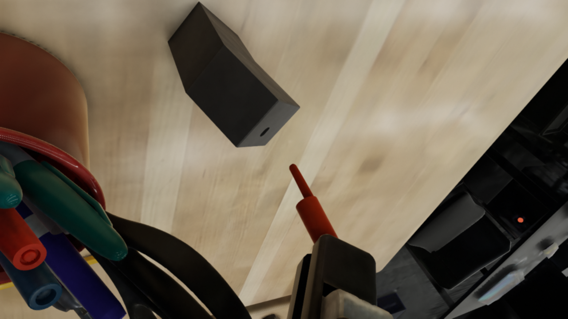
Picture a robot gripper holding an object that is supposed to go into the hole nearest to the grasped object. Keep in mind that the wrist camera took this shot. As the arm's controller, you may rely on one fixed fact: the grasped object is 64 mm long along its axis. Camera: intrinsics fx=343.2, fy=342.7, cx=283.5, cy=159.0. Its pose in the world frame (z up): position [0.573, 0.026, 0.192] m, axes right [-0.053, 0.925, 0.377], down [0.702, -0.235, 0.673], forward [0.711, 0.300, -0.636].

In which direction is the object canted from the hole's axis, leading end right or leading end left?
right
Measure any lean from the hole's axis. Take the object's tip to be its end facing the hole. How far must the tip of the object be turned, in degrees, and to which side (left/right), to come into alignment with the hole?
13 degrees, left
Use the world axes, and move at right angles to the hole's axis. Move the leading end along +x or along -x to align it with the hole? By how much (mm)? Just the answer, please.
4.9 mm +x
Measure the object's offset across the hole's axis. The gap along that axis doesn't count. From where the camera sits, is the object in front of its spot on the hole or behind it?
in front
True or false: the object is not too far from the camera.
True
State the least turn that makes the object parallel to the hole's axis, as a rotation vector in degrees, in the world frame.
[-24, 17, 2]
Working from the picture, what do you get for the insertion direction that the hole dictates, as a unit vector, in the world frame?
[-0.35, -0.41, -0.84]
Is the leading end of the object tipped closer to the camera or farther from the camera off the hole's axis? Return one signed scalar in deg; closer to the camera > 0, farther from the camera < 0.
-27
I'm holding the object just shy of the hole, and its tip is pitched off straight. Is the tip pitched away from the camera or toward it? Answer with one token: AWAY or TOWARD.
AWAY
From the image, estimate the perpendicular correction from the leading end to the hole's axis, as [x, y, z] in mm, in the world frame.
[4.9, 4.1, -4.0]
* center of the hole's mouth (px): (264, 131)
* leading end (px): (291, 165)
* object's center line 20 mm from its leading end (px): (310, 200)
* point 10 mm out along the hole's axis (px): (278, 146)
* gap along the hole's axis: 22.0 mm
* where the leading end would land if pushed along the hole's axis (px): (259, 131)
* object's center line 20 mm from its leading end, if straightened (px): (322, 197)
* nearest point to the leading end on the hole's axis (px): (295, 164)
